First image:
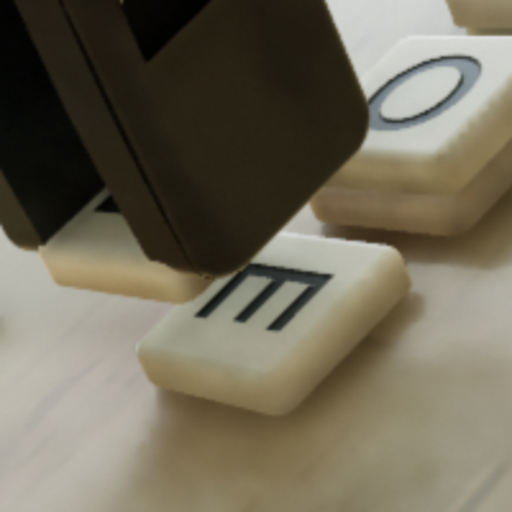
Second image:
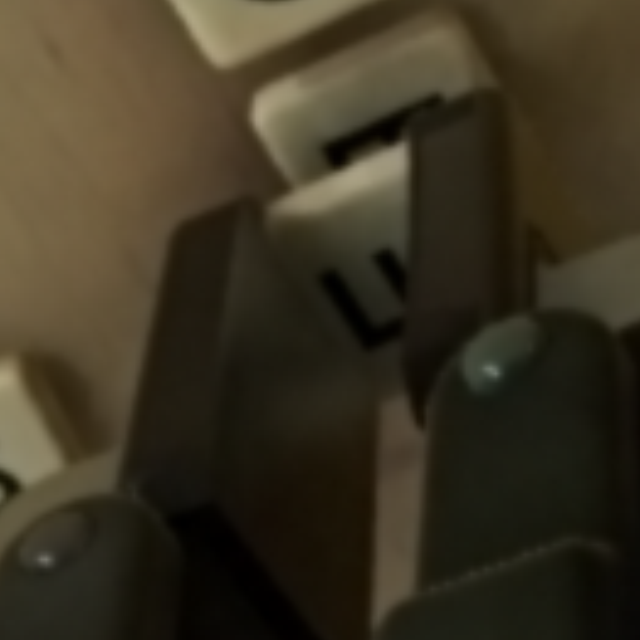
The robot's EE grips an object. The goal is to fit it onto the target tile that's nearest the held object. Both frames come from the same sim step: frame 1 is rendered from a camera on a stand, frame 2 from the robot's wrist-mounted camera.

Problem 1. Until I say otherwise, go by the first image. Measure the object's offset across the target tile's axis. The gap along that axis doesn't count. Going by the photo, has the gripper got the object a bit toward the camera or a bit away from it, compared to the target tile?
A bit toward the camera, 1 mm.
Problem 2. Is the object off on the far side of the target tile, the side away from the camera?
No
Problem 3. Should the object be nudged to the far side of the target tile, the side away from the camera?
Yes
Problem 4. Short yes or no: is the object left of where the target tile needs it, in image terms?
Yes
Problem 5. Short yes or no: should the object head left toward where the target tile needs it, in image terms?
No
